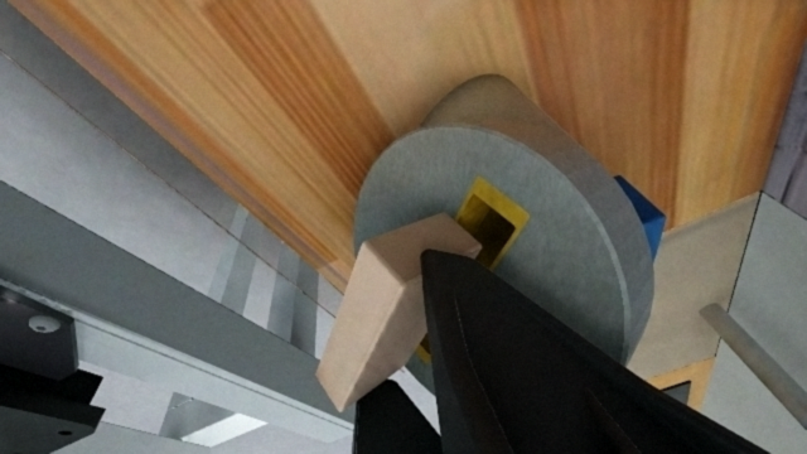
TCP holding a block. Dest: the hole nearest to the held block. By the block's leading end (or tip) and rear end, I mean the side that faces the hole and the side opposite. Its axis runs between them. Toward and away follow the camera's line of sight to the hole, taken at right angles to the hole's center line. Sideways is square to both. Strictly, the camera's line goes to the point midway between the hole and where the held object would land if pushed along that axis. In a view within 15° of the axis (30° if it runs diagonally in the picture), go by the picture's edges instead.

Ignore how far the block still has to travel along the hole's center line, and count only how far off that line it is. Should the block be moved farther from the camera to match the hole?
No

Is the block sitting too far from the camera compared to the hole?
Yes

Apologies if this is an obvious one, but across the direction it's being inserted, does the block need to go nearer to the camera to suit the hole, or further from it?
nearer
